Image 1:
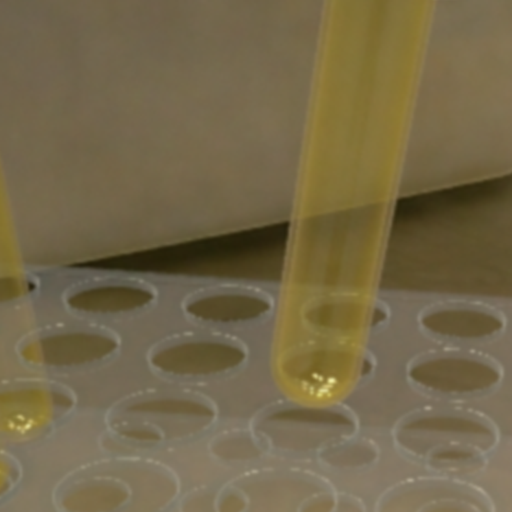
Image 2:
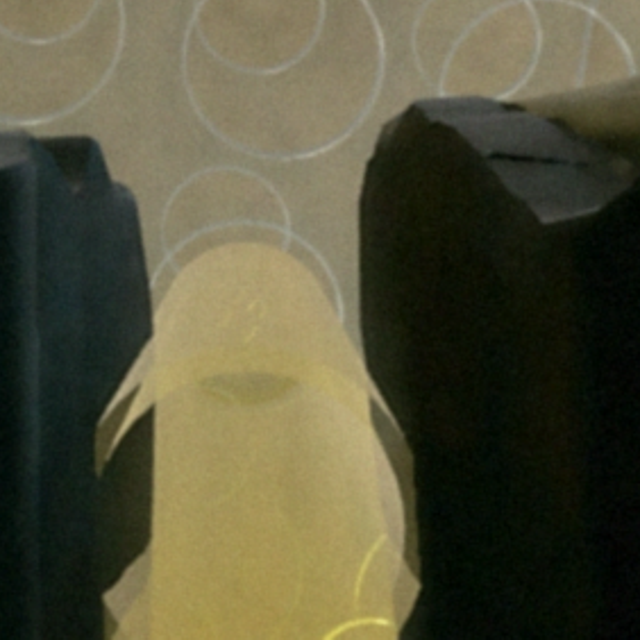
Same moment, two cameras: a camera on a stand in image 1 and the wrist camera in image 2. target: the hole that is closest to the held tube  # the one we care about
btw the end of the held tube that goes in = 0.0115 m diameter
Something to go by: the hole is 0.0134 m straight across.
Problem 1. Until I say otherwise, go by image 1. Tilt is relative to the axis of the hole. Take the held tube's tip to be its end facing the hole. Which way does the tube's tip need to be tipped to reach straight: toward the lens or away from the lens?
Away from the lens, by 3°.
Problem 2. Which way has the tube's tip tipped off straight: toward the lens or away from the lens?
Toward the lens, by 3°.
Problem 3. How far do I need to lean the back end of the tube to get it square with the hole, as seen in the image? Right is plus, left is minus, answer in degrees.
-11°
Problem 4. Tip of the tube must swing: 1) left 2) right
2
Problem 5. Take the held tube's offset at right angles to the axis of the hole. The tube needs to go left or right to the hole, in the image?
Left
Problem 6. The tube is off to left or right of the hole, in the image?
Right
